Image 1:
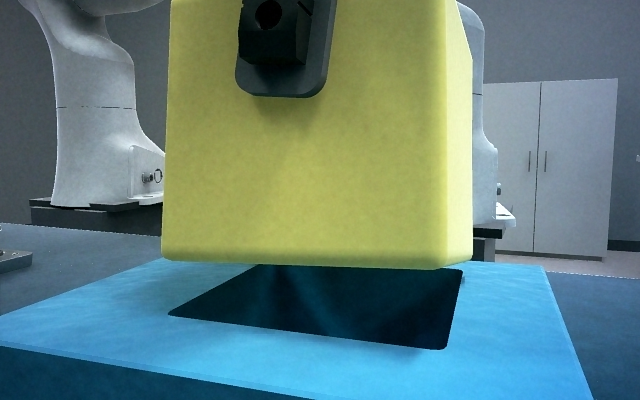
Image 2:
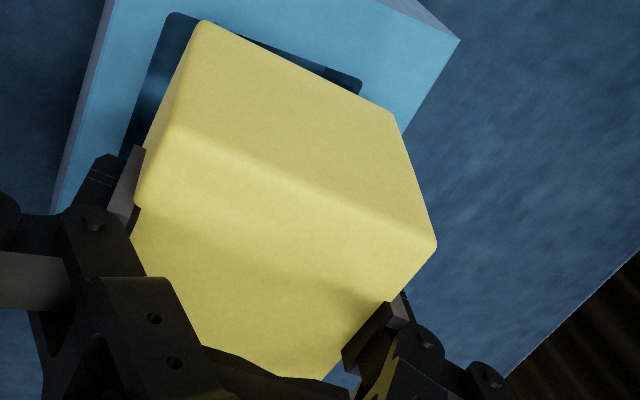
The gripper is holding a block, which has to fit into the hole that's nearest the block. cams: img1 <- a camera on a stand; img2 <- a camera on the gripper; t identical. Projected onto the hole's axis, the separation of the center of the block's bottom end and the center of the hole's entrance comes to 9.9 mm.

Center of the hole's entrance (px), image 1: [335, 288]
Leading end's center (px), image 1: [336, 261]
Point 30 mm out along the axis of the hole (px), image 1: [335, 190]
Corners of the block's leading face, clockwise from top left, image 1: [158, 261], [280, 256], [473, 262], [443, 270]
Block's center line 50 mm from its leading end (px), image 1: [339, 92]
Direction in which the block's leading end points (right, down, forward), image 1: [-0.02, 1.00, -0.09]
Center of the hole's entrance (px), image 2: [235, 135]
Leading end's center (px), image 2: [256, 149]
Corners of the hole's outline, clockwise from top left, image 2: [167, 7], [365, 81], [284, 227], [106, 190]
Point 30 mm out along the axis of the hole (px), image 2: [248, 184]
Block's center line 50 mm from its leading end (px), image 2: [248, 242]
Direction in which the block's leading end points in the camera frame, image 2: [-0.05, -0.59, 0.81]
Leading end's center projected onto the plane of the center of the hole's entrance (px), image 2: [251, 135]
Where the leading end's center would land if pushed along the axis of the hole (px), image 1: [336, 294]
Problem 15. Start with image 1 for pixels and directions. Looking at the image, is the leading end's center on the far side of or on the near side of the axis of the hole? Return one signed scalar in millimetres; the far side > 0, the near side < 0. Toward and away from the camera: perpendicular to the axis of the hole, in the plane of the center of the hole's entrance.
-5.9
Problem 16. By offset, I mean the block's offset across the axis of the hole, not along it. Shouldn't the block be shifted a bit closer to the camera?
No
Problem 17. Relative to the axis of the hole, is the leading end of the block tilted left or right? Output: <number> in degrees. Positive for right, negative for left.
-1
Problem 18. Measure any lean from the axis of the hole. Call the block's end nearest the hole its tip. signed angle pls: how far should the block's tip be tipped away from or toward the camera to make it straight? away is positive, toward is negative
+12°
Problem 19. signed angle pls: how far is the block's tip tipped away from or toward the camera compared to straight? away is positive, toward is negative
-12°
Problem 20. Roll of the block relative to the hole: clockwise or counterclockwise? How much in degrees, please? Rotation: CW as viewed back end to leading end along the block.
Clockwise, 3°
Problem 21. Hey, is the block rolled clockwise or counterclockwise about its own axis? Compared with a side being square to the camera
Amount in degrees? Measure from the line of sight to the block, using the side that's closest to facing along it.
Clockwise, 19°
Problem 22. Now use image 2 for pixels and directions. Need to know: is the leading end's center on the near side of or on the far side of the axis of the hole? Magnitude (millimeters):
Far side, 1.6 mm
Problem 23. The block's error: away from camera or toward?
Away from the camera.
